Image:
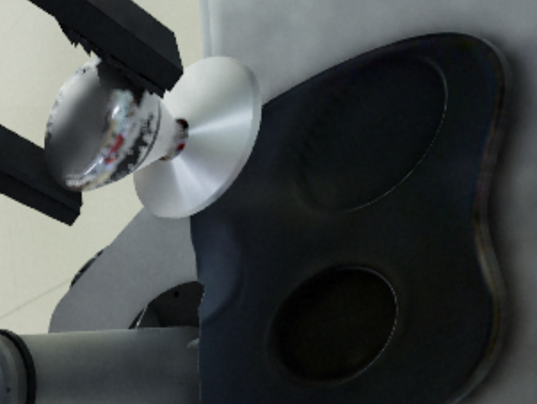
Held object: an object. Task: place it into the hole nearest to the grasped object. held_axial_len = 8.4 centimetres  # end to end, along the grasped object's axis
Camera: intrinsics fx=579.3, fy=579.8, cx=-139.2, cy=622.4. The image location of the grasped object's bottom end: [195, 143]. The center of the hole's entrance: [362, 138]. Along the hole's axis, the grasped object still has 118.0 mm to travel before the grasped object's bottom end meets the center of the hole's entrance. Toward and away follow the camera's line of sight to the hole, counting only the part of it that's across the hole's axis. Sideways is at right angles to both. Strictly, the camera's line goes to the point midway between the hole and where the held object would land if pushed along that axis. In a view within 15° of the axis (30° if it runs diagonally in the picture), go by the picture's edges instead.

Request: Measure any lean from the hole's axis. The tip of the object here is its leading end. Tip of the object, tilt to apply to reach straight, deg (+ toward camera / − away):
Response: 4°

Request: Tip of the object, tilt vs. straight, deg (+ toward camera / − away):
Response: -4°

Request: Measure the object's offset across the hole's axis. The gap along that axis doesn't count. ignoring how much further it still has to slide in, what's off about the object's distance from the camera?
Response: it's too far

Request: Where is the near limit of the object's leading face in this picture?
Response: [250, 153]

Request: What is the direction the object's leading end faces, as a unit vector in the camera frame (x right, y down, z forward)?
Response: [0.84, -0.29, 0.46]

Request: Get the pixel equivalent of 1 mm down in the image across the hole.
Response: 2.8

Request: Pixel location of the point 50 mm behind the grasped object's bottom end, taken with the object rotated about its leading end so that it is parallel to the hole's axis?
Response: [121, 132]

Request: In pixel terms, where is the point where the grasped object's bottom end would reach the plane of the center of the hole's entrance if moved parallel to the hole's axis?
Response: [330, 163]

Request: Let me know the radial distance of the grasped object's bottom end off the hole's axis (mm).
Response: 15.0 mm

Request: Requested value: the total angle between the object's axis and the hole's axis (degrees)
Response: 4°
